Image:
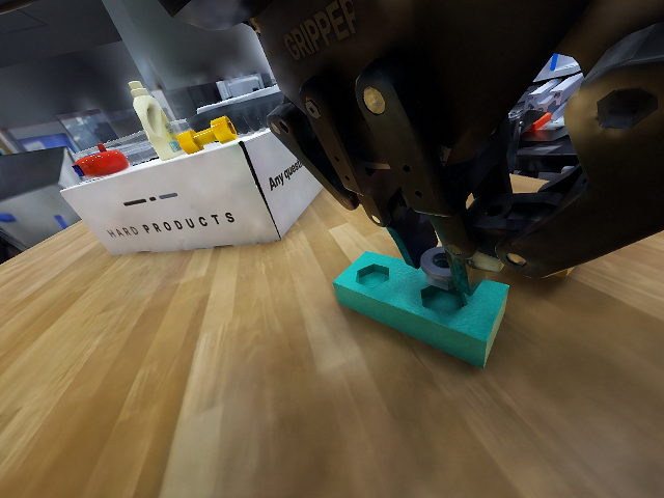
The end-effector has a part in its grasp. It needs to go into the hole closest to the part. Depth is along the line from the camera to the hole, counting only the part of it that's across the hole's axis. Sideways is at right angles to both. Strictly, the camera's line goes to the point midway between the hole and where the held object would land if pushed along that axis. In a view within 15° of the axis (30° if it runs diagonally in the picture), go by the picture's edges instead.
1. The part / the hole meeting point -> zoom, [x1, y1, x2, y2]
[390, 240, 500, 350]
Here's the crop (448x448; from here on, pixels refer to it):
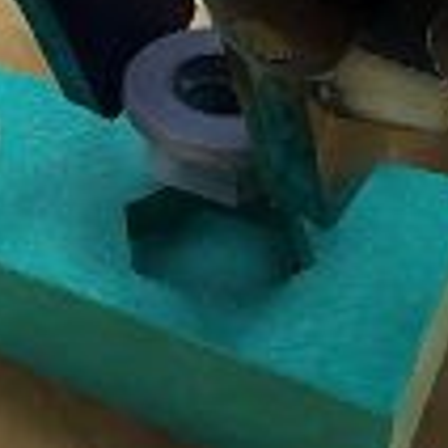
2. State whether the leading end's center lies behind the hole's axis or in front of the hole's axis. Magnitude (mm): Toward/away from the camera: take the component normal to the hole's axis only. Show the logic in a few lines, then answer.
Leading end at (218, 150), hole at (215, 234)
Gap along the axis ≈ 7.8 mm
Pushed straight in, it lands at (219, 193)
Its miss has a component of 41.2 px away from the viewer
Scale that way ≈ 5.11 px/mm
Offset = 41.2 / 5.11 = 8.1 mm
So: behind, 8.1 mm
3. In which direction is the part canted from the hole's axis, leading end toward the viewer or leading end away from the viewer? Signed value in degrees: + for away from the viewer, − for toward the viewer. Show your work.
Leading end at (218, 150)
10 mm back along its center line: (221, 93)
If it were straight, that would be at (218, 90)
The difference has a component of 3.2 px toward the viewer
At about 4.64 px/mm, that's 3.2 / 4.64 = 0.7 mm
Its rear end leans asin(0.7 / 10) = 4° that way, so its leading end points away from the viewer
So: 4
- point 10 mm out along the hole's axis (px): (214, 177)
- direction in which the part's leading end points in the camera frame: [0.23, 0.79, 0.57]
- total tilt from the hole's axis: 4 deg
